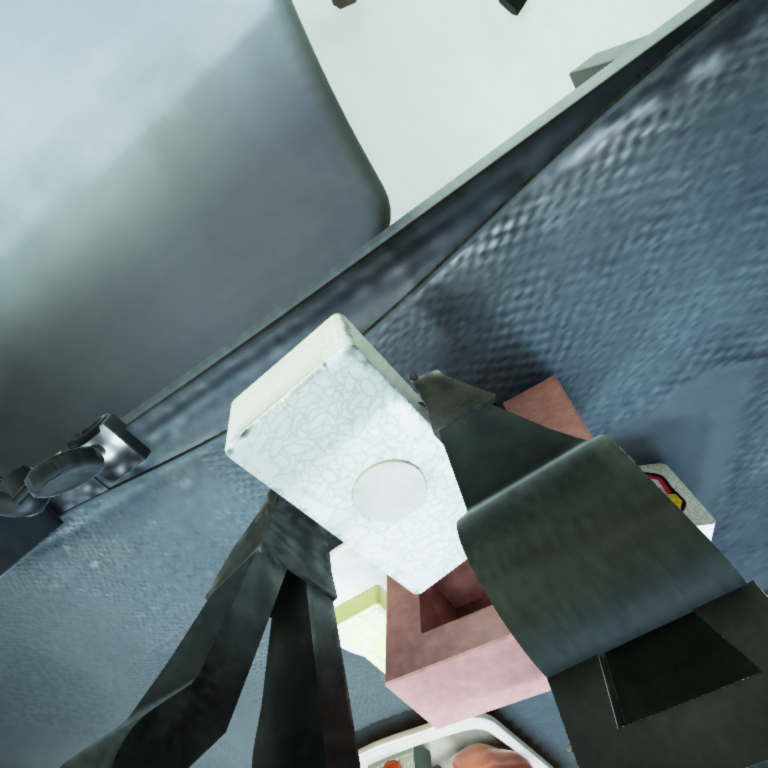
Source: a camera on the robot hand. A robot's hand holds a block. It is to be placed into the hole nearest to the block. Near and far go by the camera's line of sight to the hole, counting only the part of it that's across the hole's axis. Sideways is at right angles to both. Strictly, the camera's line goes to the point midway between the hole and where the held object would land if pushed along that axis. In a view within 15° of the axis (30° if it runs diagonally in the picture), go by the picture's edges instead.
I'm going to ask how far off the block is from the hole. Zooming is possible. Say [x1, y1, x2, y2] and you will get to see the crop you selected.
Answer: [170, 250, 630, 710]
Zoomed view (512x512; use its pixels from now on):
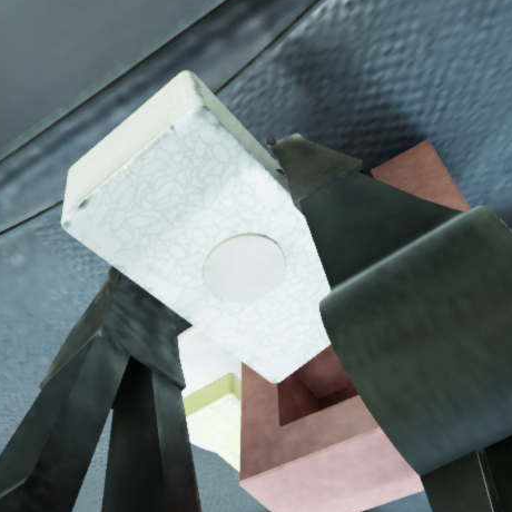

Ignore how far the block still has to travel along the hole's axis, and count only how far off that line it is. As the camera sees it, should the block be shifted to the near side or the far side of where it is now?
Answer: the near side

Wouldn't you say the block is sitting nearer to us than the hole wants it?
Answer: No

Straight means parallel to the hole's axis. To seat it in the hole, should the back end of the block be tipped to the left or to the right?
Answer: right

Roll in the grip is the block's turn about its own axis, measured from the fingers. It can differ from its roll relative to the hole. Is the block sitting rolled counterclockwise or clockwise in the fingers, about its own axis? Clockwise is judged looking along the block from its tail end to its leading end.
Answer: counterclockwise

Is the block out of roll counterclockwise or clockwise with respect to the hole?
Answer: counterclockwise

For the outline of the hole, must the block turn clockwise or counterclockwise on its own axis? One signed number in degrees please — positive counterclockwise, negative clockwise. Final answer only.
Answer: -11

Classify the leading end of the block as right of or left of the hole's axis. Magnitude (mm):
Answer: right, 4.3 mm

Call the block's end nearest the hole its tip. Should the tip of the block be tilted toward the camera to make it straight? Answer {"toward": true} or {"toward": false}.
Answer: {"toward": true}

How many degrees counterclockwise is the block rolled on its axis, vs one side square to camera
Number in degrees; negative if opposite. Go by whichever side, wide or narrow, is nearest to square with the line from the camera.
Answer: -18

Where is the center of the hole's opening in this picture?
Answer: [338, 362]

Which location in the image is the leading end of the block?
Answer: [318, 314]

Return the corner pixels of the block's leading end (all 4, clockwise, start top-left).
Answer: [256, 325], [356, 247], [390, 300], [275, 387]

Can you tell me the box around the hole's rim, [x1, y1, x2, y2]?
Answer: [275, 301, 415, 427]

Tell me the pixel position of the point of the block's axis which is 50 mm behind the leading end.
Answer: [189, 202]

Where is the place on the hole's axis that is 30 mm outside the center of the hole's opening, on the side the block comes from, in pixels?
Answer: [275, 291]

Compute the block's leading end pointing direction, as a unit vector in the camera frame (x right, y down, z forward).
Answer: [0.63, 0.63, 0.46]

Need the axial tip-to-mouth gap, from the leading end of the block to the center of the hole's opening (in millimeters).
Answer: 13.4 mm

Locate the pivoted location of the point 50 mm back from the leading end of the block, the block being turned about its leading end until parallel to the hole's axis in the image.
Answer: [202, 179]
